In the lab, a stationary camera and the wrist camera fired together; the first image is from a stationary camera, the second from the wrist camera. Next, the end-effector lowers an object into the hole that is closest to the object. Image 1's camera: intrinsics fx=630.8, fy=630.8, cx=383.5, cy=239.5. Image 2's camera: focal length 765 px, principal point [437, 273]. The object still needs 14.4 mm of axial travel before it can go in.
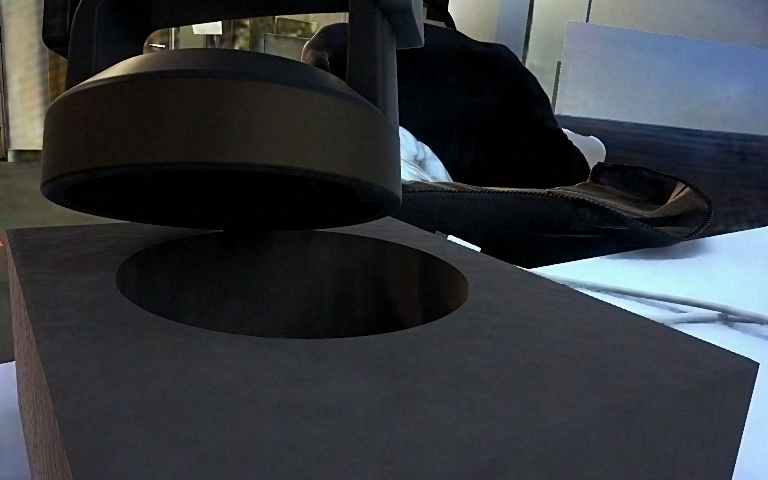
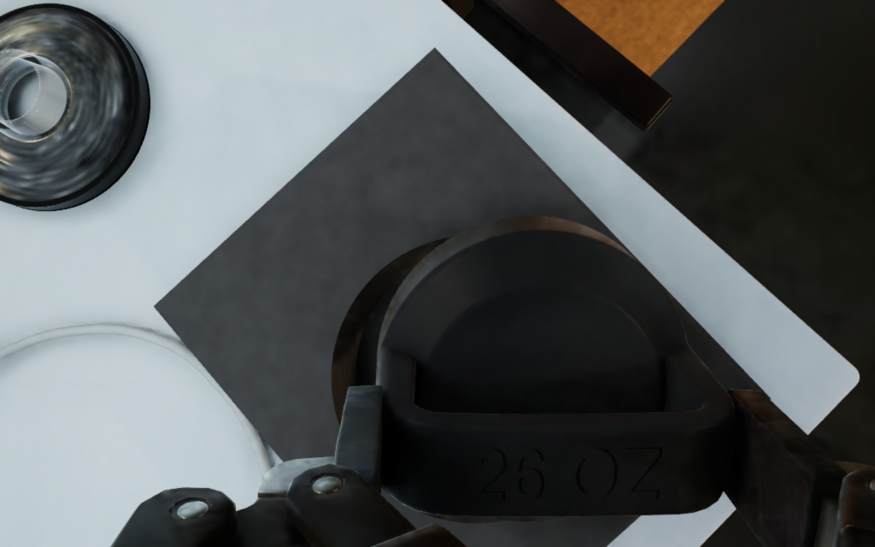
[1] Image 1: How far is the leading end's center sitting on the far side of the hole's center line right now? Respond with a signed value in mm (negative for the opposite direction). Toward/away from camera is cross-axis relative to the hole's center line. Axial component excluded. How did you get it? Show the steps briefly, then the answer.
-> Leading end at [231, 207], hole at [299, 270]
Gap along the axis ≈ 14.4 mm
Pushed straight in, it lands at [230, 269]
Its miss has a component of 0.4 px to the near side
Scale that way ≈ 1.3 px/mm
Offset = 0.4 / 1.3 = 0.3 mm
So: -0.3
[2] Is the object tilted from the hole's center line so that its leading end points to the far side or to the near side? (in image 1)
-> near side
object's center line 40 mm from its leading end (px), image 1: [235, 37]
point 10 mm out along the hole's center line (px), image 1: [301, 228]
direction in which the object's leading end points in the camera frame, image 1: [0.01, 0.99, -0.13]
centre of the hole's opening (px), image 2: [471, 377]
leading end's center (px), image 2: [524, 359]
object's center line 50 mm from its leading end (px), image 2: [562, 458]
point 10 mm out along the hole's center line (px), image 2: [469, 379]
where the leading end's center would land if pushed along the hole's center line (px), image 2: [524, 358]
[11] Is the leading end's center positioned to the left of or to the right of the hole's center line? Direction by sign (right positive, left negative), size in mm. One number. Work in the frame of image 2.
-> 14.6
